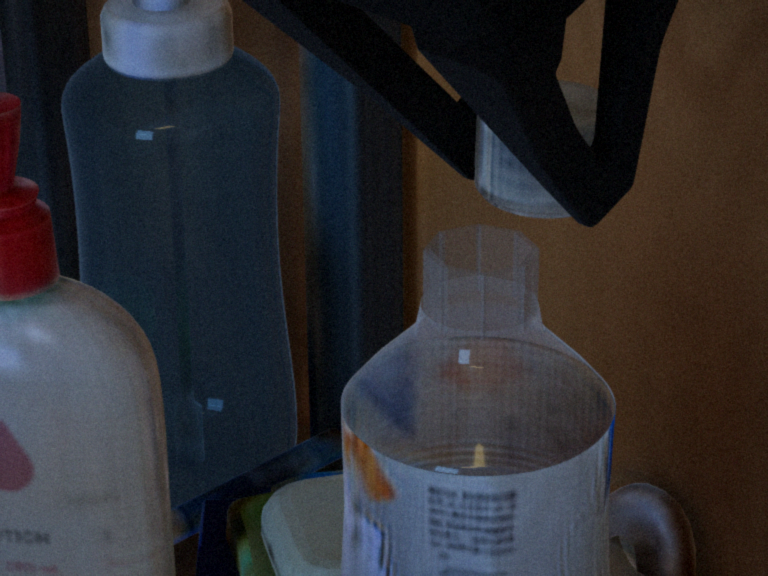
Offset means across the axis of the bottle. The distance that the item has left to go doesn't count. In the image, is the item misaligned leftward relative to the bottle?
No
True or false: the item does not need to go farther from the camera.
False
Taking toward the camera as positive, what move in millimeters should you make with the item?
-3 mm
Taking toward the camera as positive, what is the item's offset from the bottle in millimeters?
3 mm
